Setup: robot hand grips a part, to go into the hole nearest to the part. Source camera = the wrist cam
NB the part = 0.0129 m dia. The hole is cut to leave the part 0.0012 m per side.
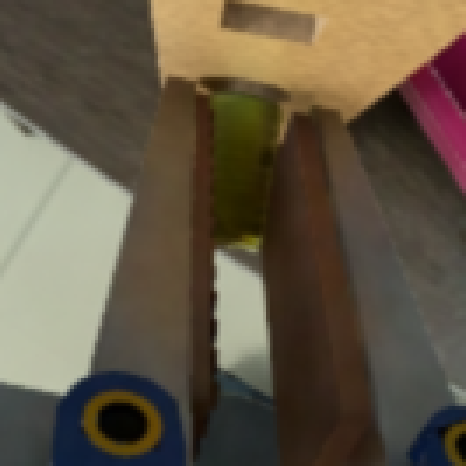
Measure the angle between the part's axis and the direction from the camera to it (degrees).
78°

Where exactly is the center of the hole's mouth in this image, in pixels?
x=245, y=89

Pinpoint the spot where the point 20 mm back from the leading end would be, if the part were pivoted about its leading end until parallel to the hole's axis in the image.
x=223, y=227

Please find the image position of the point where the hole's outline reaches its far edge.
x=243, y=99

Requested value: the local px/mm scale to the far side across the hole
1.3

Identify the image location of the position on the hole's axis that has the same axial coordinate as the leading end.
x=243, y=98

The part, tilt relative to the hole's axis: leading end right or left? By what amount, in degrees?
0°

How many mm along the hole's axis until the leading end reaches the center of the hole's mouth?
1.3 mm

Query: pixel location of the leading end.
x=244, y=100

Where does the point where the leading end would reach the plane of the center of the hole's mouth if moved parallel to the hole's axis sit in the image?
x=245, y=92

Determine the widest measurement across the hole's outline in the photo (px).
99 px

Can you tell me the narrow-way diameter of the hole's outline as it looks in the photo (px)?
21 px

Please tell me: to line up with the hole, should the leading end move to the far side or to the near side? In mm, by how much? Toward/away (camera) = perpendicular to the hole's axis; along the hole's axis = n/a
Hard to tell from this view: somewhere between 9.0 mm to the near side and 2.0 mm to the far side. I'd look again from closer, or from another side.
